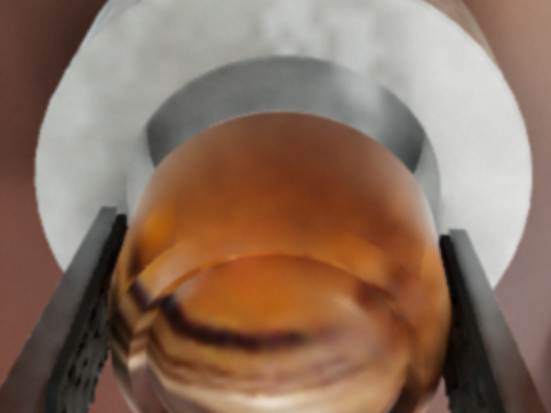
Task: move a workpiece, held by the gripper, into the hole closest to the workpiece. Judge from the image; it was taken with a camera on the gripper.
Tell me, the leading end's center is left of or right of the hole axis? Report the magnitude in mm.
right, 0.1 mm
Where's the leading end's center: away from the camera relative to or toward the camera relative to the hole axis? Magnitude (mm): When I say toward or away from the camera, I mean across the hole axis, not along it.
away, 6.3 mm
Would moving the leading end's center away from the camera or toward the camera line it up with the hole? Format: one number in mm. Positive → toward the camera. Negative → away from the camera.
6.3
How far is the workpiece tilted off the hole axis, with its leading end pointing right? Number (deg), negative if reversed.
1
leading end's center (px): (283, 229)
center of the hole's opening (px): (283, 196)
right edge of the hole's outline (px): (440, 199)
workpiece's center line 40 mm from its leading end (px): (276, 377)
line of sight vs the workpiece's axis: 39°
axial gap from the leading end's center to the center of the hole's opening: 3.4 mm
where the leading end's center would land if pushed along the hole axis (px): (283, 219)
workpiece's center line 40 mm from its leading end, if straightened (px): (279, 376)
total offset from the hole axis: 6.3 mm
